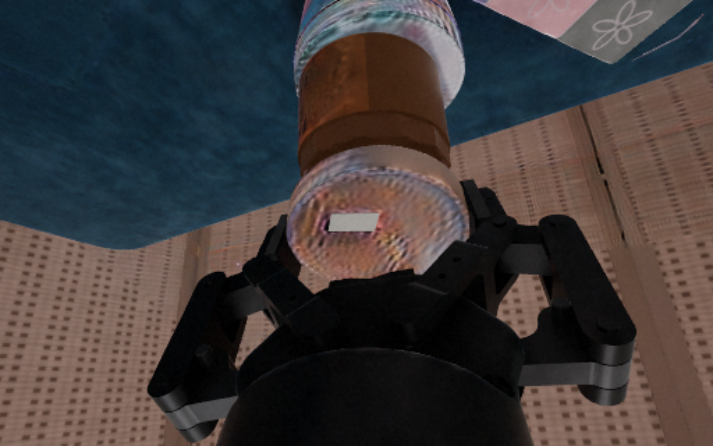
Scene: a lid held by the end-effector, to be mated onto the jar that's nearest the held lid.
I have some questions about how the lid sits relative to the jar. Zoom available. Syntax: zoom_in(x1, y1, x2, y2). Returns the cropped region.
zoom_in(240, 60, 540, 360)
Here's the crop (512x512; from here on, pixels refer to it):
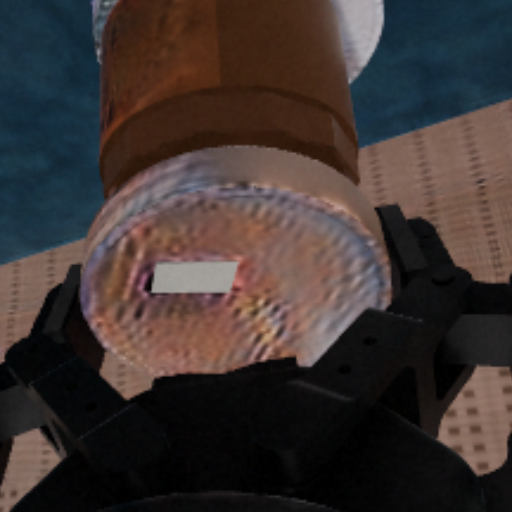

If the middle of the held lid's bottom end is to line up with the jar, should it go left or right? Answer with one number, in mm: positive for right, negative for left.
0

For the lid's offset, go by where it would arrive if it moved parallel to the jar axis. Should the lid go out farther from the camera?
Yes

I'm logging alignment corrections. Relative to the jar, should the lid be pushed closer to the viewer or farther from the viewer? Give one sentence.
It should be pushed farther from the viewer.

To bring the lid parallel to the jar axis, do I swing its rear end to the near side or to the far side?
far side

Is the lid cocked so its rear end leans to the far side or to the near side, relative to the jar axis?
near side

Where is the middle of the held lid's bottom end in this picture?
[233, 266]

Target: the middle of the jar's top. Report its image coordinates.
[230, 204]

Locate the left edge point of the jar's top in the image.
[105, 213]

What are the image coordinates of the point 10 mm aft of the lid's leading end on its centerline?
[234, 293]

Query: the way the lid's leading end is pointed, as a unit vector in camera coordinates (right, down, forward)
[-0.01, -0.74, 0.67]

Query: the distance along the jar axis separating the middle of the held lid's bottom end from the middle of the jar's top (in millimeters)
23

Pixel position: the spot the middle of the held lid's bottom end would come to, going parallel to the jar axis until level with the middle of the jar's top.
[228, 196]

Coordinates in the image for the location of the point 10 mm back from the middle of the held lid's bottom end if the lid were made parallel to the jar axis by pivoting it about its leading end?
[235, 299]

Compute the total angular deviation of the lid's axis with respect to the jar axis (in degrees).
18
